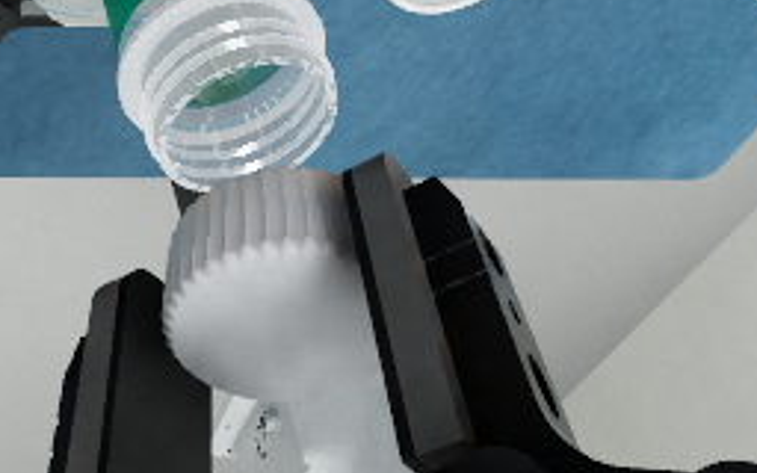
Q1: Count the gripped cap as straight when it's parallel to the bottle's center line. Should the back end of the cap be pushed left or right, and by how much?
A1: Right, 15°
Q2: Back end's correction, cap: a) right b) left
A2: a
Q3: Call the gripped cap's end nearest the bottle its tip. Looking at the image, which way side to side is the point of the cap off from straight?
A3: Right
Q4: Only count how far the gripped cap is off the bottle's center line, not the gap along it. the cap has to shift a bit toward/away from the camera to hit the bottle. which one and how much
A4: toward, 15 mm
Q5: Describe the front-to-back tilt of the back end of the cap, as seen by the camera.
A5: Leaning toward the camera
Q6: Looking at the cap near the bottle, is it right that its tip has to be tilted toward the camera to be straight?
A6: Yes
